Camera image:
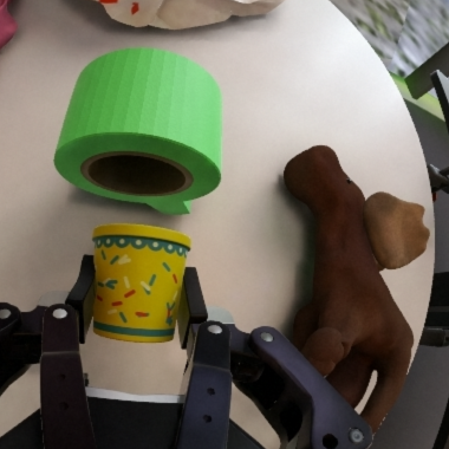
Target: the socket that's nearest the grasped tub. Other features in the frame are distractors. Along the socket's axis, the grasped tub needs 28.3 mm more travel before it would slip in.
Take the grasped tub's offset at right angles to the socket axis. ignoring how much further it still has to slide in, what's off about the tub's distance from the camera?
it's too far
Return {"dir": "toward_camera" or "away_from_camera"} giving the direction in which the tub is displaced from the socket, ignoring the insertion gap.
{"dir": "away_from_camera"}
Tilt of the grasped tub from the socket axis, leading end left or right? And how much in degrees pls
0°
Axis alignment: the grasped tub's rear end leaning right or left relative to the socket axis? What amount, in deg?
0°
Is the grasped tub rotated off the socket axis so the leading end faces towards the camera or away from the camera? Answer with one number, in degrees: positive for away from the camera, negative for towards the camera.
1
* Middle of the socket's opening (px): (136, 177)
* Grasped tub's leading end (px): (142, 236)
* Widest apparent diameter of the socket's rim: 98 px
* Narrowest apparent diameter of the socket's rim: 38 px
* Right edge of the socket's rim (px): (184, 183)
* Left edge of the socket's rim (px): (87, 172)
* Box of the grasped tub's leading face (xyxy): [93, 223, 191, 245]
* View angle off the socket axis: 68°
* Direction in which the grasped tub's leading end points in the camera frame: [0.08, -0.97, 0.21]
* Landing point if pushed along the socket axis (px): (148, 181)
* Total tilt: 1°
